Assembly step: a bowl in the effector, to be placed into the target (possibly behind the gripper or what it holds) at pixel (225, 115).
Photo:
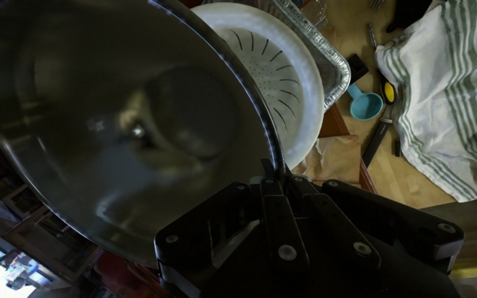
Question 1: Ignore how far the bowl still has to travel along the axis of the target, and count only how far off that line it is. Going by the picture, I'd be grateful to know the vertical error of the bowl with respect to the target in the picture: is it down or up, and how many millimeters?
Up, 6.7 mm
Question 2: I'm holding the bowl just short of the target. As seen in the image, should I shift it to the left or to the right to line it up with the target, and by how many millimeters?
To the right, 38.1 mm
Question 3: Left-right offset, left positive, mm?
38.1 mm
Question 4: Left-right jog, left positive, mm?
-38.1 mm
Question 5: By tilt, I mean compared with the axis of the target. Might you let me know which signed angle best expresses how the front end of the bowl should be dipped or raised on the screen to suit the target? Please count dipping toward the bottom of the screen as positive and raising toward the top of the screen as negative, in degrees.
-4°
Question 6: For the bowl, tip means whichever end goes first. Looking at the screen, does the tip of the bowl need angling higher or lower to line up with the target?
Higher
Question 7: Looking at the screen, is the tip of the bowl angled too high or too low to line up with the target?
Too low
